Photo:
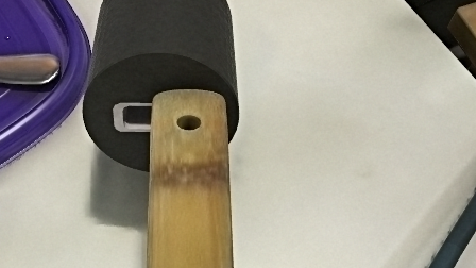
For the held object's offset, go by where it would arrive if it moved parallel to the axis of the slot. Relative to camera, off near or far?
Near
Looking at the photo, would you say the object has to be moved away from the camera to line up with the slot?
Yes
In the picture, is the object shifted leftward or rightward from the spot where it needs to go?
It's shifted rightward.
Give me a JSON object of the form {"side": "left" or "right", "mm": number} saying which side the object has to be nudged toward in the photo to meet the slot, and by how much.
{"side": "left", "mm": 9.5}
